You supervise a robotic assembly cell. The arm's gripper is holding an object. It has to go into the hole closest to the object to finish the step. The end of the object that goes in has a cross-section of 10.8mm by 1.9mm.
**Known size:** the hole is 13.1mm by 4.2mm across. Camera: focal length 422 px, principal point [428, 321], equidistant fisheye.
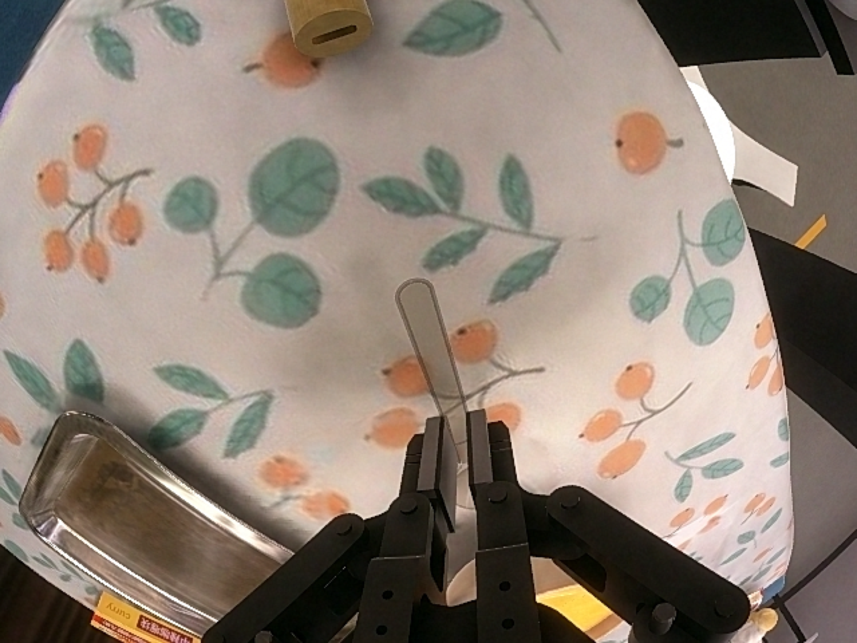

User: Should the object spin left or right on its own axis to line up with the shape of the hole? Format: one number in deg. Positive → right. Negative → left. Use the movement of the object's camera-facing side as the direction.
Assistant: -7

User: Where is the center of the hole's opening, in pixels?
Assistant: [334, 34]

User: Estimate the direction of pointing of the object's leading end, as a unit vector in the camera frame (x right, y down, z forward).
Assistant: [-0.24, -0.75, -0.61]

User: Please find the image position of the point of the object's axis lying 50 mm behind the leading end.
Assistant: [450, 402]

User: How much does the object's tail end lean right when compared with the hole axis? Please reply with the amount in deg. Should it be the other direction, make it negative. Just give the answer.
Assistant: 1

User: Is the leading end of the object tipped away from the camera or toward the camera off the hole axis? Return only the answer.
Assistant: toward

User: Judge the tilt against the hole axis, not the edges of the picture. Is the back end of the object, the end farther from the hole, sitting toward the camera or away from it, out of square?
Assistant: Away from it

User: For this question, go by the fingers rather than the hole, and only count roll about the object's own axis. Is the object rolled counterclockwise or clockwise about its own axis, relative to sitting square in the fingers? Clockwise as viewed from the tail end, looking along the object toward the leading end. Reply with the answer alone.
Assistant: clockwise

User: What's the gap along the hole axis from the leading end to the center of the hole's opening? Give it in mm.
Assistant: 72.2 mm

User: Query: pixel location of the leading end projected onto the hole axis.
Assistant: [406, 279]

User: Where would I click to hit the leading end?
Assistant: [409, 279]

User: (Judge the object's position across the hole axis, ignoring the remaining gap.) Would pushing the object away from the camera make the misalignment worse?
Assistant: Yes

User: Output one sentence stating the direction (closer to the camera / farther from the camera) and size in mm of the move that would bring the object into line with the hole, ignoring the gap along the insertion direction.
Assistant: Move it 6.6 mm closer to the camera.

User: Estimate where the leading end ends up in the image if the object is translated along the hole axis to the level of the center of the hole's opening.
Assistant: [340, 46]

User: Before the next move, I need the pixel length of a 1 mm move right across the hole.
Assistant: 3.6
